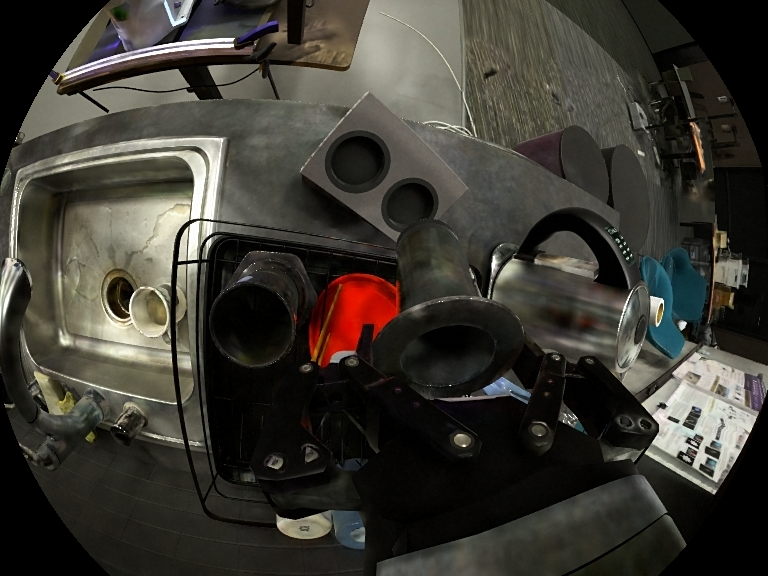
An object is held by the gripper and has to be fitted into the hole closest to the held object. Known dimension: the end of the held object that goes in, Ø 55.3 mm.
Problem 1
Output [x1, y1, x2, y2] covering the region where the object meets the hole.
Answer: [310, 130, 560, 380]
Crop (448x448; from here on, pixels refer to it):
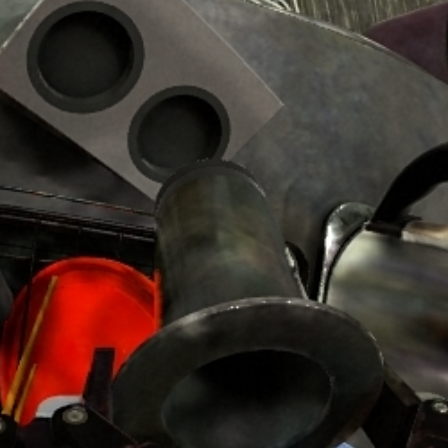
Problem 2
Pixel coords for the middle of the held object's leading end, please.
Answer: (210, 210)
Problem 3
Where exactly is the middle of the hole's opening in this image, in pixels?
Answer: (180, 136)
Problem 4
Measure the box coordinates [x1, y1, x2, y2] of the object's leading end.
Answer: [153, 158, 265, 257]
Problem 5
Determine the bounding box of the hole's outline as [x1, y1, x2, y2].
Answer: [137, 94, 221, 176]
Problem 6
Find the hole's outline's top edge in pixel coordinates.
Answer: (182, 94)
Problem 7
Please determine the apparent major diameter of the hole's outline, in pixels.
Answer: 88 px
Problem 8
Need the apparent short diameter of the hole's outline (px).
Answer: 78 px
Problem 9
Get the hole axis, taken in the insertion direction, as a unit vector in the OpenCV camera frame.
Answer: [-0.20, -0.59, 0.78]
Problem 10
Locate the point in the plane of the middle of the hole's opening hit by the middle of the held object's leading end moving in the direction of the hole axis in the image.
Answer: (165, 147)
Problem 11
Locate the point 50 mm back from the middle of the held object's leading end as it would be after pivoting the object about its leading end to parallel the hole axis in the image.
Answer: (249, 269)
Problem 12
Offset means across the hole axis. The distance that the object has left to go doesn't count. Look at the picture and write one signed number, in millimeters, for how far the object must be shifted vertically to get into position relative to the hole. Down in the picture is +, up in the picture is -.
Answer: -6.9 mm
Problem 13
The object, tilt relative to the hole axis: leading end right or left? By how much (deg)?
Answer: right, 13 degrees
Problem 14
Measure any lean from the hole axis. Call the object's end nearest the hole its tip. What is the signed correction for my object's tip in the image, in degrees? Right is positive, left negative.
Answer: -13°
